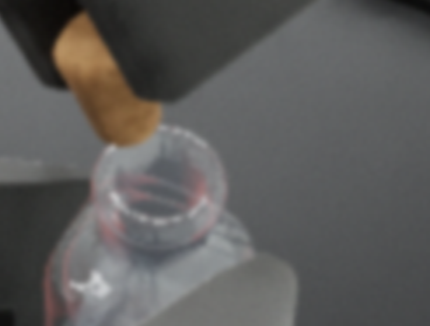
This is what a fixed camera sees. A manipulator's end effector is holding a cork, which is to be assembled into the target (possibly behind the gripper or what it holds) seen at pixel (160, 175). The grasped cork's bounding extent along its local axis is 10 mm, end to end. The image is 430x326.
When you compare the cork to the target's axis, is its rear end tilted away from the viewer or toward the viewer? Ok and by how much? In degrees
away, 3°
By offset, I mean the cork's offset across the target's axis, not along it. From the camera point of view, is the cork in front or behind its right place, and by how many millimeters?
Behind, 3.6 mm
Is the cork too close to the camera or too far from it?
Too far
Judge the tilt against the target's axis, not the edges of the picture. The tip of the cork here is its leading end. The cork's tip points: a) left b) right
b
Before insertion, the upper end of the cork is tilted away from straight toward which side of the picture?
Left
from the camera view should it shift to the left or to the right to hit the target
to the right
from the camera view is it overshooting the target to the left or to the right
to the left
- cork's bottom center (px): [128, 126]
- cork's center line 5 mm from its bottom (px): [116, 79]
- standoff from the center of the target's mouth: 1.1 mm
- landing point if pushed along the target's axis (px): [128, 136]
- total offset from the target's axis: 4.4 mm
